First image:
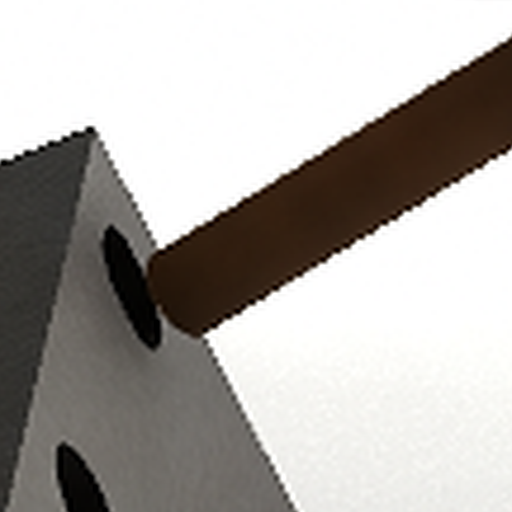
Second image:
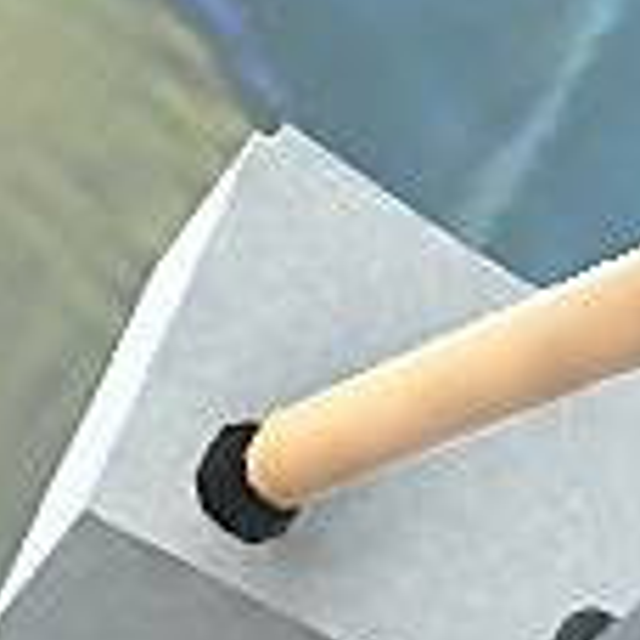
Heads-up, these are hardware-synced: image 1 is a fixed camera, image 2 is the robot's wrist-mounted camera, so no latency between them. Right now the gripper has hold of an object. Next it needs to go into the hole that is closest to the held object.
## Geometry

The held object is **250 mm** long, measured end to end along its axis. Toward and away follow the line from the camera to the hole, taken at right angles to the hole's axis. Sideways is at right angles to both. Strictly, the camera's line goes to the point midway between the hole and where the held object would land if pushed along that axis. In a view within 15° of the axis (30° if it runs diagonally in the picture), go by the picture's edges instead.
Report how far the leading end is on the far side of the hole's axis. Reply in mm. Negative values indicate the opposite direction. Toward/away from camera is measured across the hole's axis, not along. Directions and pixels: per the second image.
1.7
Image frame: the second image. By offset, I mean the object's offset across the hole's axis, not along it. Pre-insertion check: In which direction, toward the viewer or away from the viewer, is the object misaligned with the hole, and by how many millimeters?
Away from the viewer, 1.7 mm
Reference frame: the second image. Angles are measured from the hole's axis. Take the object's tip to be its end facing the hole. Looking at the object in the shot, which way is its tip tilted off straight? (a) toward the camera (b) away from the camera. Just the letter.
b
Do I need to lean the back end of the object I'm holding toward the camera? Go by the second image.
No.
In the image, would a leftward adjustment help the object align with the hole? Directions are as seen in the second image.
Yes
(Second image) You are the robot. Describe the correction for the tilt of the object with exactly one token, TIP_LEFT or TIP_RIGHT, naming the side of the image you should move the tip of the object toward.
TIP_RIGHT
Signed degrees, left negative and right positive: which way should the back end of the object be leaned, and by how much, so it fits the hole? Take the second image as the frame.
-12°
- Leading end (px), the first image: [169, 299]
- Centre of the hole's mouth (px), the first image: [132, 288]
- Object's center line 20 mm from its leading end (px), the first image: [383, 170]
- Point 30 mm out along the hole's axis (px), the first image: [505, 143]
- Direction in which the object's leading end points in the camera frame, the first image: [-0.81, 0.43, 0.40]
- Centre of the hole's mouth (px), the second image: [251, 481]
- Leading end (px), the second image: [283, 461]
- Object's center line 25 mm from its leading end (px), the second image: [419, 403]
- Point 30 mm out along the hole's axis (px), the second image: [401, 307]
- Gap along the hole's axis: 2.5 mm
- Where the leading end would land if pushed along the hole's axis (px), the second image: [271, 474]
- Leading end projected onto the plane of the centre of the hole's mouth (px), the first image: [138, 311]
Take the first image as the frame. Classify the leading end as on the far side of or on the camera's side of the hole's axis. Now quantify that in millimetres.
0.8 mm to the camera's side
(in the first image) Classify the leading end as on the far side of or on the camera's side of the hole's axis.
Camera's side
